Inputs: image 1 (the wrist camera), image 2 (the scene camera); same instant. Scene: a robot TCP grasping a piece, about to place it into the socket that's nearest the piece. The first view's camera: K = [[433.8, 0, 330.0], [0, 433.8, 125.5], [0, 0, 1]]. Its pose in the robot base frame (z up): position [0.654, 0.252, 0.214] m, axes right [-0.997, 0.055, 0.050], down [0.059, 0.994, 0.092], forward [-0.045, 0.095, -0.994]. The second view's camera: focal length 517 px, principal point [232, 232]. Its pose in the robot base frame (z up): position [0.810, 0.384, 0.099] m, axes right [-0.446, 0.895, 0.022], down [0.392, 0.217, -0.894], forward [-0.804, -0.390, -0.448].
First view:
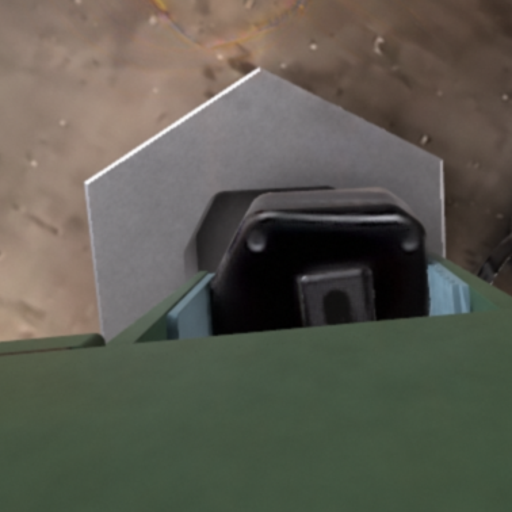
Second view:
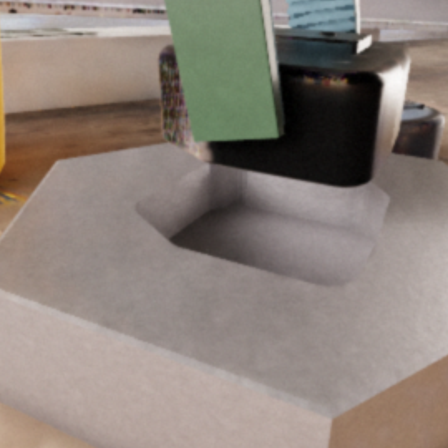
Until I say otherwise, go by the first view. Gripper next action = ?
Move the piece 19.1 mm left and 5.3 mm away from the camera. Then slide it straight in.
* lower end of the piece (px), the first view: [320, 276]
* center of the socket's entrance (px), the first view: [273, 270]
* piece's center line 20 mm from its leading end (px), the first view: [321, 301]
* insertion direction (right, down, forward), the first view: [-0.05, -0.09, 0.99]
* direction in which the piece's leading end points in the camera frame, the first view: [-0.05, -0.09, 1.00]
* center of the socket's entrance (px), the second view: [267, 204]
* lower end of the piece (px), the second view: [285, 139]
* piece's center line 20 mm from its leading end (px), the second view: [289, 76]
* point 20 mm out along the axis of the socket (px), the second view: [271, 141]
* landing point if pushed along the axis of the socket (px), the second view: [282, 182]
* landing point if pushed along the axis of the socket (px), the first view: [319, 260]
